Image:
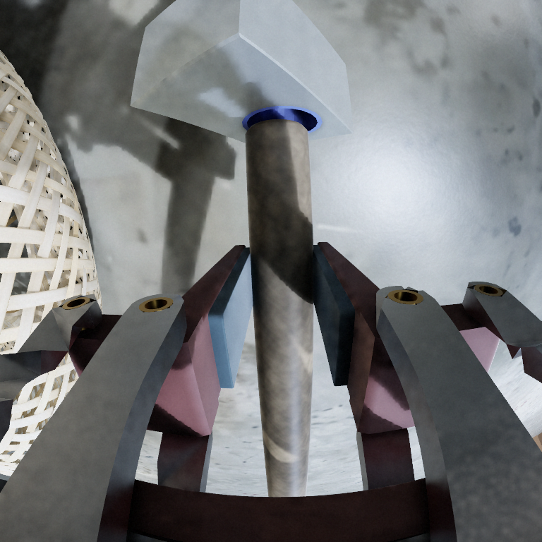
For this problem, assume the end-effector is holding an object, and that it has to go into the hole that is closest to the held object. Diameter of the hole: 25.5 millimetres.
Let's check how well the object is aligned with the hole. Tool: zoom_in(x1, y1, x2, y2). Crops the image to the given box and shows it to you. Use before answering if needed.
zoom_in(120, 0, 440, 320)
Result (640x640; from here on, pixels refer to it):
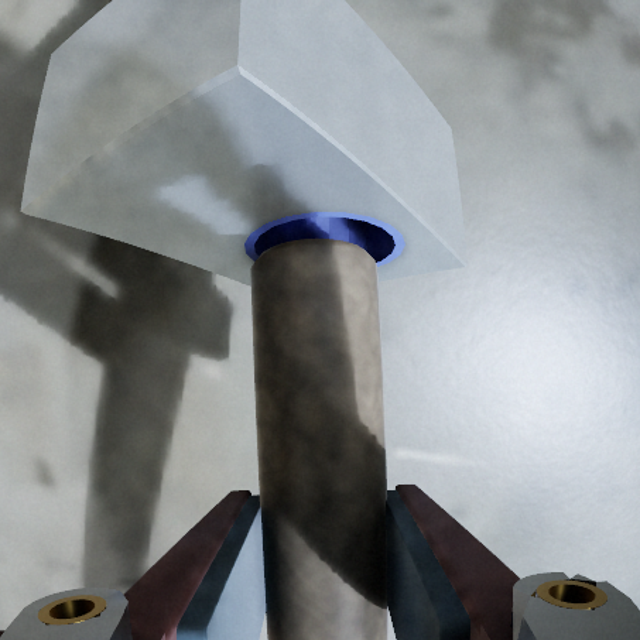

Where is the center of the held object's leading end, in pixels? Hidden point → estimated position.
[313, 259]

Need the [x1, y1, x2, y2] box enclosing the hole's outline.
[254, 216, 394, 272]

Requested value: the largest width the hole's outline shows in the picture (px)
140

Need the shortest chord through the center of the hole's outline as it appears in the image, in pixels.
55

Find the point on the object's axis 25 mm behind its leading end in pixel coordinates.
[318, 385]

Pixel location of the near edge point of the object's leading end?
[312, 235]

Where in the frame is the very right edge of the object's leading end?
[374, 258]

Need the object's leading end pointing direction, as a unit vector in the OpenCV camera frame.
[-0.04, -0.99, -0.13]

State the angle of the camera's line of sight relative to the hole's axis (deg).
66

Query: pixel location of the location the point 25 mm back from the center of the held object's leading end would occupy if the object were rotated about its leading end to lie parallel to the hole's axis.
[316, 385]

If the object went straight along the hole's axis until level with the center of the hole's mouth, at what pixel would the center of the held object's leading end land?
[313, 257]

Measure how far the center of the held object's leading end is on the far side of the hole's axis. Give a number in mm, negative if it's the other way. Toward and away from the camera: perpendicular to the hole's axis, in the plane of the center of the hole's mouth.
4.6

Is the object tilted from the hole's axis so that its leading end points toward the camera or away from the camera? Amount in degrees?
1° toward

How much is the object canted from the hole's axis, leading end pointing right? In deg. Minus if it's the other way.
-1
